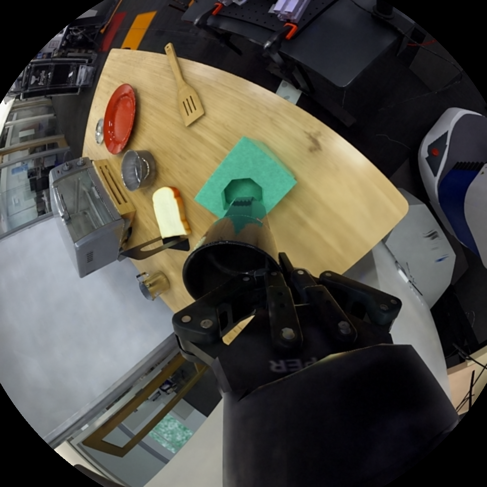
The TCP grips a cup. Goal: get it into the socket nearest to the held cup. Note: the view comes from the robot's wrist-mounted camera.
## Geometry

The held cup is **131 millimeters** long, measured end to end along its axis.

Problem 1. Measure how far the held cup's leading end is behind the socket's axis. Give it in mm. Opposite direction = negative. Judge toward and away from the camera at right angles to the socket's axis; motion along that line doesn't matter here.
13.2
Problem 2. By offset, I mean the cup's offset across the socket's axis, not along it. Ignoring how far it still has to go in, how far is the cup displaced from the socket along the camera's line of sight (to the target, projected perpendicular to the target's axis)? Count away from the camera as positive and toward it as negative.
+13.2 mm
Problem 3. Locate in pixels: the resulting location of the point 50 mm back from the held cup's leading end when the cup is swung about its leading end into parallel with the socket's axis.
x=246, y=232
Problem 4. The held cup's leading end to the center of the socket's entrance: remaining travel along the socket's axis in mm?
Hard to tell from this far: roughly 23 to 51 mm. A closer look would settle it.
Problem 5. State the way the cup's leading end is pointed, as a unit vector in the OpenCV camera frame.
[0.09, -0.52, 0.85]
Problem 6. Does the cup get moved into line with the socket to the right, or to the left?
left
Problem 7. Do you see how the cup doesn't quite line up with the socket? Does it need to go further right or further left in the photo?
It needs to go further left.
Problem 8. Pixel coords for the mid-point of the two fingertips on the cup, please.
x=274, y=261
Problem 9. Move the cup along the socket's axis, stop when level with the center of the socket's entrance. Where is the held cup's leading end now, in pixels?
x=246, y=207
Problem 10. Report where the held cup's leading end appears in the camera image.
x=246, y=215
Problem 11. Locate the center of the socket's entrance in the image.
x=243, y=199
